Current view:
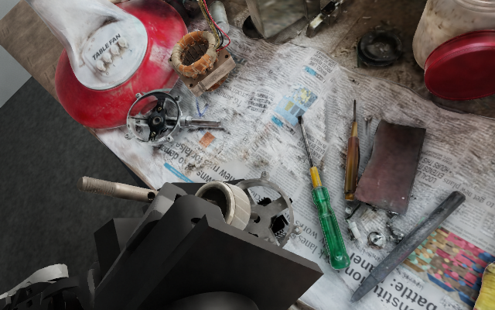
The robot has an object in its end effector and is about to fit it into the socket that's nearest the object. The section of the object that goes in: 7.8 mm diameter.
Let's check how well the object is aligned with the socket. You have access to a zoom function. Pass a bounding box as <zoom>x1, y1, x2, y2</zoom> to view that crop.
<zoom>210, 170, 310, 270</zoom>
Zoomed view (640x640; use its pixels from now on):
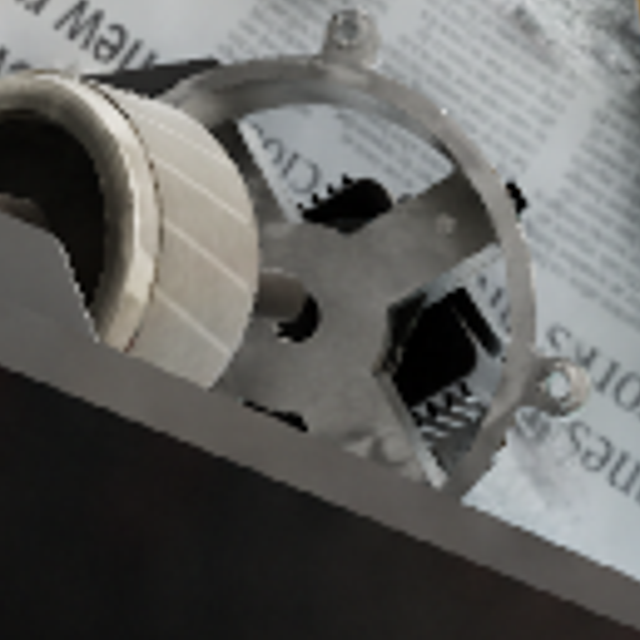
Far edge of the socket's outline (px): (272, 305)
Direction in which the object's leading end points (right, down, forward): [0.55, 0.28, 0.79]
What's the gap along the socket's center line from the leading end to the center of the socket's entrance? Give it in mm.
Can't tell exactly from this far: probably 0 to 20 mm. A closer look would help.
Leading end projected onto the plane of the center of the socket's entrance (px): (297, 303)
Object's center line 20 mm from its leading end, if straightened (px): (248, 280)
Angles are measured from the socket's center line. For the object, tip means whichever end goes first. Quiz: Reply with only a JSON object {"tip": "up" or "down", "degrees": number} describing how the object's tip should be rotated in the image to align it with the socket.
{"tip": "down", "degrees": 7}
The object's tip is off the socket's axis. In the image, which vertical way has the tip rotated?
Up
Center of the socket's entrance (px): (295, 315)
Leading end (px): (284, 297)
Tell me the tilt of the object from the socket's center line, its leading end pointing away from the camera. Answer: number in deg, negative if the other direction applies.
-15
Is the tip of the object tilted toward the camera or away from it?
toward
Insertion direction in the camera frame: [0.29, 0.32, 0.90]
